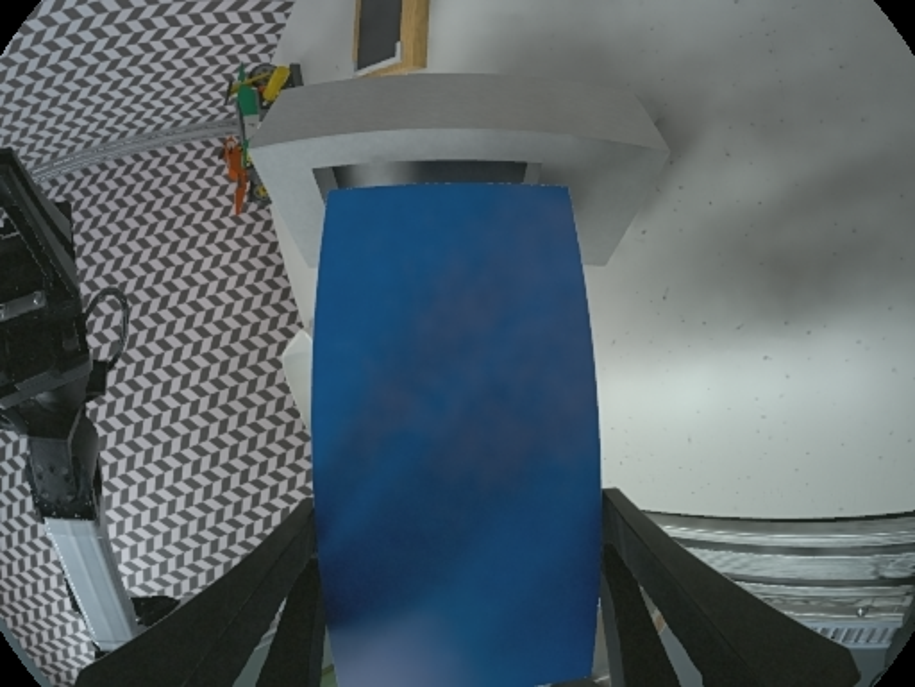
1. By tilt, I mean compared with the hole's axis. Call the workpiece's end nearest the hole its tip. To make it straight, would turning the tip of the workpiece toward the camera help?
No

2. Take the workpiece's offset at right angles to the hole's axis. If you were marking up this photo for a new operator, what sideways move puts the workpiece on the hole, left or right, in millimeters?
Left, 7.3 mm
